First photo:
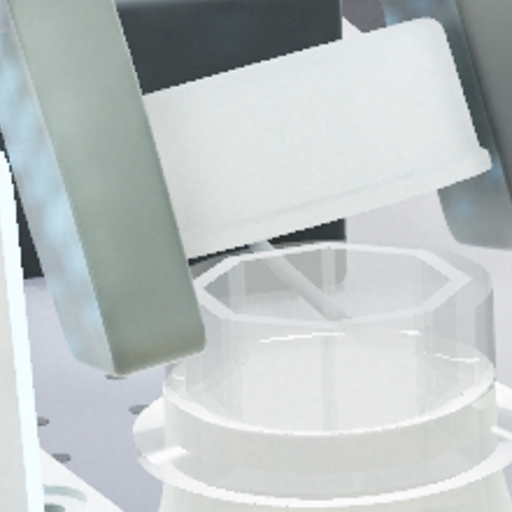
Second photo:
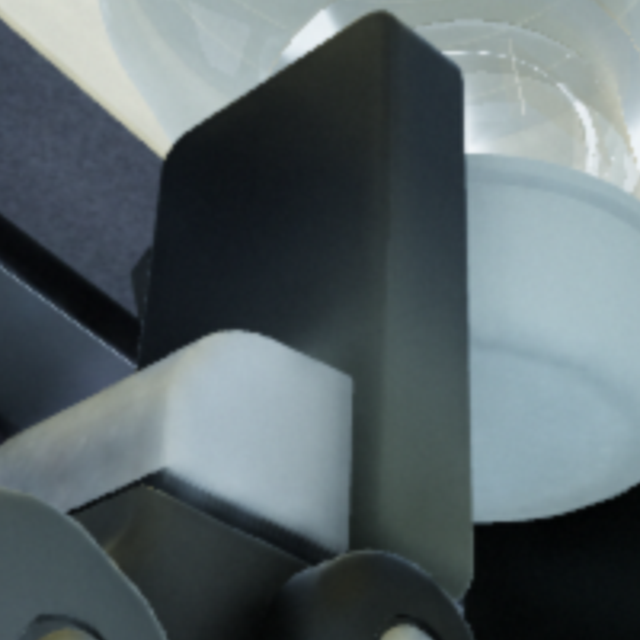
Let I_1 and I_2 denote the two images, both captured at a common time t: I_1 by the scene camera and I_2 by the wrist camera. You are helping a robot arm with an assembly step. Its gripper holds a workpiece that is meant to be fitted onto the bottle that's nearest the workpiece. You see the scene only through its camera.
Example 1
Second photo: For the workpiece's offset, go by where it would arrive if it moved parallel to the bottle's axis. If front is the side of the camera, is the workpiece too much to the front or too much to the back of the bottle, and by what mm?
Too much to the back, 0.8 mm.

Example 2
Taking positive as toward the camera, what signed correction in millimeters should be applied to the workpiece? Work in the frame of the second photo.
+0.8 mm

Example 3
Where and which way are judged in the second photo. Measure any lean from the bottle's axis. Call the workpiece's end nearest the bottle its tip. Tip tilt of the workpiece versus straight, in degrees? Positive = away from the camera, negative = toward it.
-17°

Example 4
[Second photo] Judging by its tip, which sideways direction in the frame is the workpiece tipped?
Right

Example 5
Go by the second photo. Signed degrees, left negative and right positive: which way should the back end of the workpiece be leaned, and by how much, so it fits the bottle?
+8°
